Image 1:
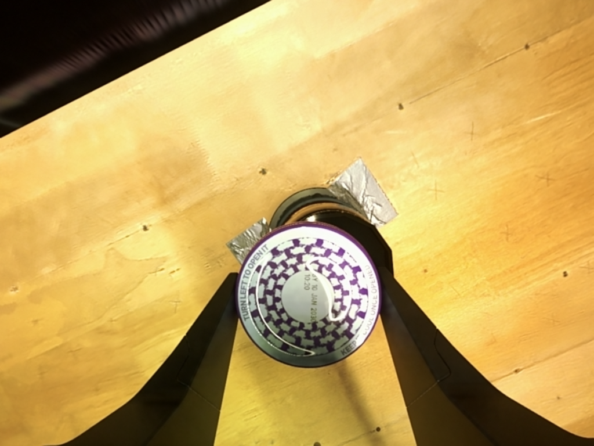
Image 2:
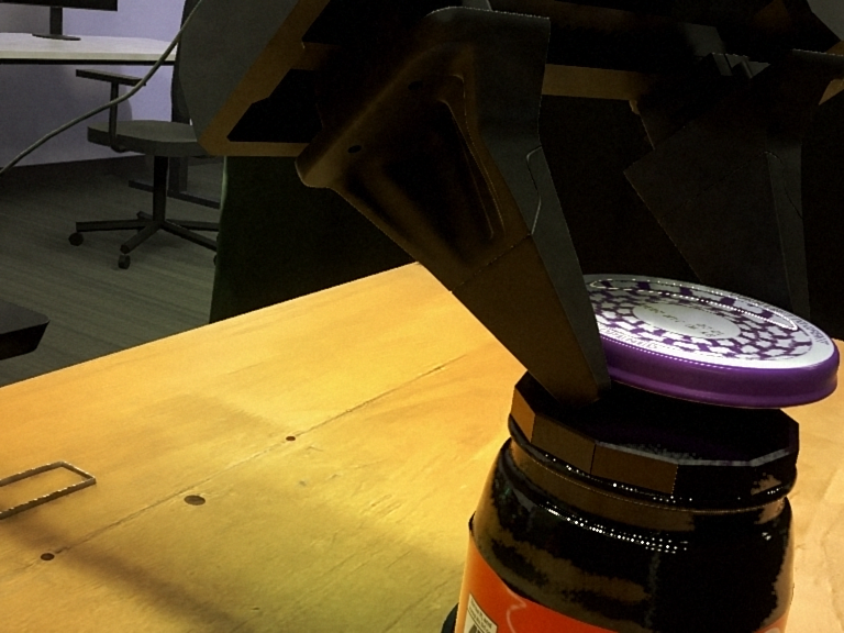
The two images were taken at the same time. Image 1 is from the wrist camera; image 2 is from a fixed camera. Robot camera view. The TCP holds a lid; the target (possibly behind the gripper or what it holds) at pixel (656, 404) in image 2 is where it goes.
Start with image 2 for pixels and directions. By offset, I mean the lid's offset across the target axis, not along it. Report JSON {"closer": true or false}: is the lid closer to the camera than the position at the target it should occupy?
{"closer": false}
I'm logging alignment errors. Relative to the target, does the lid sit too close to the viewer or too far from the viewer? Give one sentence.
It sits too far from the viewer.
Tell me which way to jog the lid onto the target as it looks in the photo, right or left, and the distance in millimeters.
Left, 2.7 millimeters
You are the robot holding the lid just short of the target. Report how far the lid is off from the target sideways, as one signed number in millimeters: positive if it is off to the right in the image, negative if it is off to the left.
+2.7 mm
